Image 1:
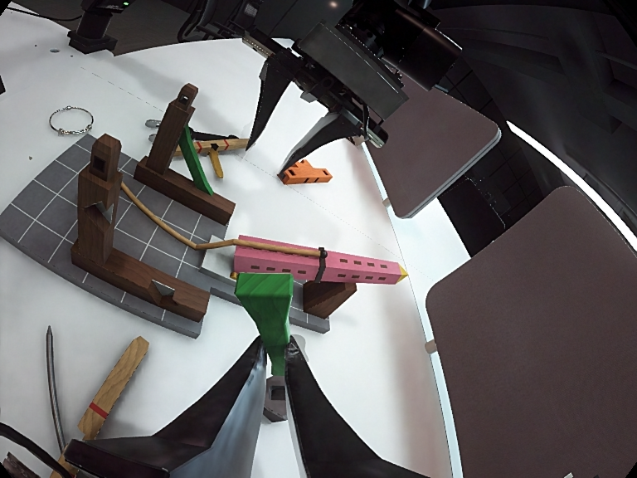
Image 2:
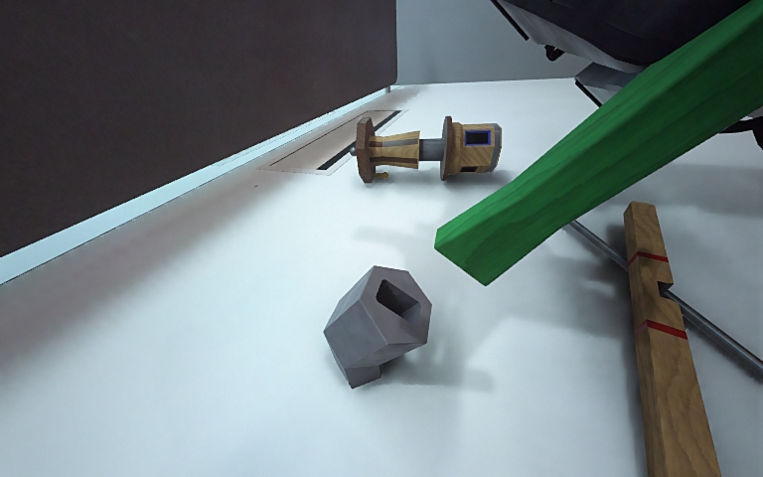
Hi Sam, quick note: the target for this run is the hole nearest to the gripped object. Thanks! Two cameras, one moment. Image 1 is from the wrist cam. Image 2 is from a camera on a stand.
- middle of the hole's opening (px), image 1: (282,393)
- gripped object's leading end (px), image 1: (285,369)
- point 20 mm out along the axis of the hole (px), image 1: (279,386)
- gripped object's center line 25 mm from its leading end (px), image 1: (281,355)
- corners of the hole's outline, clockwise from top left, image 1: (268,385), (296,385), (296,400), (268,399)
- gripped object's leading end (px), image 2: (459,258)
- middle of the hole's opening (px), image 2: (399,301)
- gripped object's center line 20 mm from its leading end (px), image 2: (541,199)
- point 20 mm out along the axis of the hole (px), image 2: (438,274)
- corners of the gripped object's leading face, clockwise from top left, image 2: (434,229), (483,266), (485,290), (430,249)
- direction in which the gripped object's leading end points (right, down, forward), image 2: [-0.53, 0.58, 0.62]
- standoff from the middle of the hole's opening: 0.033 m
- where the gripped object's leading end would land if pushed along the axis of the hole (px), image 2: (383,312)
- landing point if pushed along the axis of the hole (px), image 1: (289,382)
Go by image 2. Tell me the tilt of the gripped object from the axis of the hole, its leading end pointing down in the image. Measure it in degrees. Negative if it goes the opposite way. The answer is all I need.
0
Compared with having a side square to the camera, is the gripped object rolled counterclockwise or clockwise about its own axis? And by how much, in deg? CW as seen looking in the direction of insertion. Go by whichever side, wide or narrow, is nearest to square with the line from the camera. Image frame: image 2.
counterclockwise, 29°
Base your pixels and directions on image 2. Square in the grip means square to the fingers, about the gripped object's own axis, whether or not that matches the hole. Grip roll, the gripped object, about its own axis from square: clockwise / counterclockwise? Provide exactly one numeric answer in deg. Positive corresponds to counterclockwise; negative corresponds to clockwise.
-1
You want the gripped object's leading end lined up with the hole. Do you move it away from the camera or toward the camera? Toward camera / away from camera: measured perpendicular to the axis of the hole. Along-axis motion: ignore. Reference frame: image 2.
away
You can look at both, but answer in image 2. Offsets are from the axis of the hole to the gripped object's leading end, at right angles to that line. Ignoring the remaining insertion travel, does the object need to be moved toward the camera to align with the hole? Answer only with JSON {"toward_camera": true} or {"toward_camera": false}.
{"toward_camera": false}
